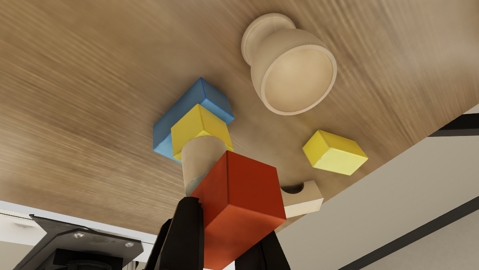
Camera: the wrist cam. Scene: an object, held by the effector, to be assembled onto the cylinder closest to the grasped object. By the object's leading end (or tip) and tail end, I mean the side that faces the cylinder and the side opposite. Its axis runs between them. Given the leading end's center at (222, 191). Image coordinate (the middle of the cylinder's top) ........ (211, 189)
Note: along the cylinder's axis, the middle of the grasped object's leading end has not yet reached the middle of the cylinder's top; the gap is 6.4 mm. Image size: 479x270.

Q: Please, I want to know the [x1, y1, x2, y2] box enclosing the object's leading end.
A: [176, 149, 277, 222]

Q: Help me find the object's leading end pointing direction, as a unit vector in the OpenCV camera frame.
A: [-0.07, -0.68, 0.73]

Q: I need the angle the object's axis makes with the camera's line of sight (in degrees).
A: 55

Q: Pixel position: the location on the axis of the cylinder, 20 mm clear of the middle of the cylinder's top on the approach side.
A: (217, 220)

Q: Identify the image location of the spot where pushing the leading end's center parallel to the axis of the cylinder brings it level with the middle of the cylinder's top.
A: (220, 182)

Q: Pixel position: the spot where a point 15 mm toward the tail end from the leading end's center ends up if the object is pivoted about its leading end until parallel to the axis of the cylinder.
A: (228, 216)

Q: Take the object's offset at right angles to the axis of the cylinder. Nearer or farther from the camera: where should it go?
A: farther

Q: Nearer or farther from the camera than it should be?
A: nearer

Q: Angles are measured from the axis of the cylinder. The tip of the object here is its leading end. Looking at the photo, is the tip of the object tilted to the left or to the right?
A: To the right.

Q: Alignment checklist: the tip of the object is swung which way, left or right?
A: right
